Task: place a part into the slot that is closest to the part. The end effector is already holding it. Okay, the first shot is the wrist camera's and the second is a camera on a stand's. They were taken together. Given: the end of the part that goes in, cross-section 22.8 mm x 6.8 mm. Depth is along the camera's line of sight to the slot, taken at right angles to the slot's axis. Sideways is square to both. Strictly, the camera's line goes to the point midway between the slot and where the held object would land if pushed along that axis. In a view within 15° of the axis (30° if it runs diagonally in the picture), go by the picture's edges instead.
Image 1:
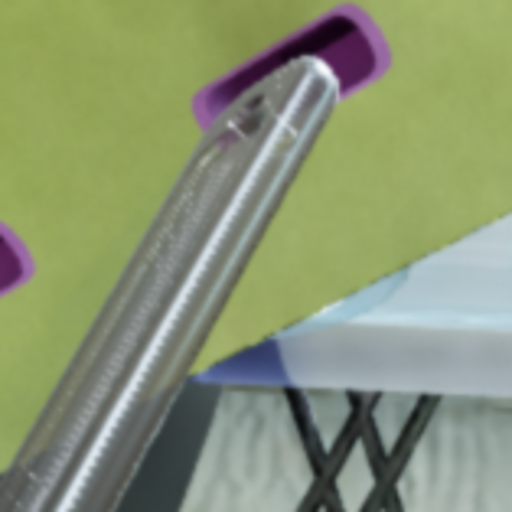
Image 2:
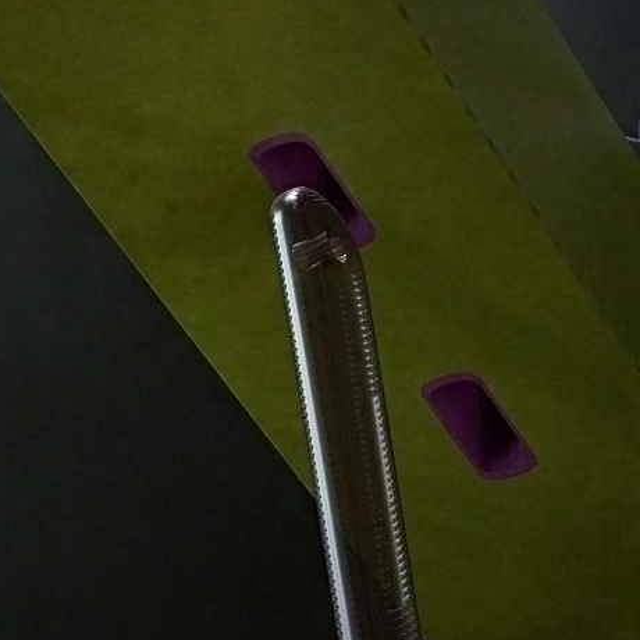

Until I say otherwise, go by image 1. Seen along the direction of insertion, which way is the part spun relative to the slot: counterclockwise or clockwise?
It's spun counterclockwise.
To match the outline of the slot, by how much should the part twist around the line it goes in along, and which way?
Clockwise, 4°.
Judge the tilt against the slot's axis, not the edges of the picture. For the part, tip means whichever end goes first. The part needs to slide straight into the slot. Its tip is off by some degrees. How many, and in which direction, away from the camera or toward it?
11 degrees, toward the camera.
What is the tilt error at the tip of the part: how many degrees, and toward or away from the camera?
11° toward the camera
